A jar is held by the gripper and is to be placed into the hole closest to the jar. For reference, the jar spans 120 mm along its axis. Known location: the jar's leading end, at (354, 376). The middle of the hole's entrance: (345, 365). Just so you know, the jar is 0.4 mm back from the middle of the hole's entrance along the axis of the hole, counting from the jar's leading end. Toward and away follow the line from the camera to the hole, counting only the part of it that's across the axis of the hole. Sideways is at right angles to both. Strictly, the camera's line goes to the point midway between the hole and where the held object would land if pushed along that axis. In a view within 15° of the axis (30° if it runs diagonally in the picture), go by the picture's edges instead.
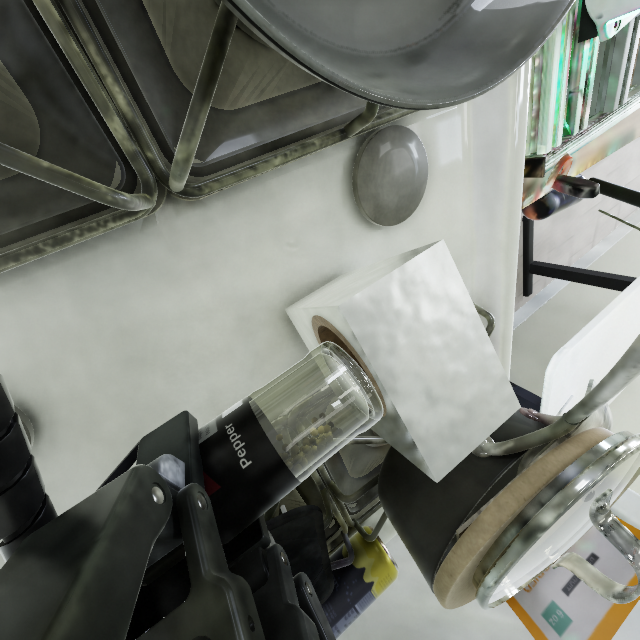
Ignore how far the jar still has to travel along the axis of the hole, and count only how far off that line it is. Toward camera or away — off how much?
5.1 mm toward the camera.
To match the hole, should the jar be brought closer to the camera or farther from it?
Farther
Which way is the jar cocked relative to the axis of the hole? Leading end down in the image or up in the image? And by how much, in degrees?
up, 1°
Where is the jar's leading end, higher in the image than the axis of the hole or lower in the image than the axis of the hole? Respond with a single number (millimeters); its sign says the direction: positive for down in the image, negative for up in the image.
+6.7
